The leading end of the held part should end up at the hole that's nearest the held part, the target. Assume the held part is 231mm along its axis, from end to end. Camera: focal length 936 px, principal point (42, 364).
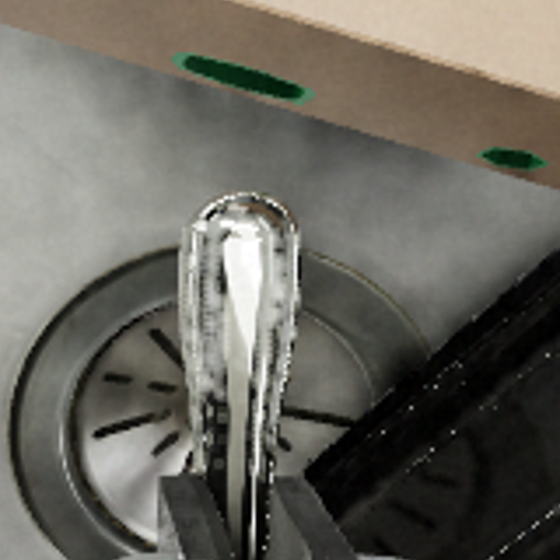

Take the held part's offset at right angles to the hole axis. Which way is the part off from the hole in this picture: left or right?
right
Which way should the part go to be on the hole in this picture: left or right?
left
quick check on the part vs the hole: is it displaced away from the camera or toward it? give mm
toward the camera, 4.7 mm
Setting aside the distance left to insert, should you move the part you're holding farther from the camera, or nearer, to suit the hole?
Farther
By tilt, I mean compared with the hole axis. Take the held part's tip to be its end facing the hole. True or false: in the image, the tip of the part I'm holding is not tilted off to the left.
False
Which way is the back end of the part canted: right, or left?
It's canted right.
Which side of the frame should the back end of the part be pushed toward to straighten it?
Left
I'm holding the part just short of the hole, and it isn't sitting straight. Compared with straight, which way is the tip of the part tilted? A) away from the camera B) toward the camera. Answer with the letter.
B
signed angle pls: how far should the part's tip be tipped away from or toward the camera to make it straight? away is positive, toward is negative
+8°
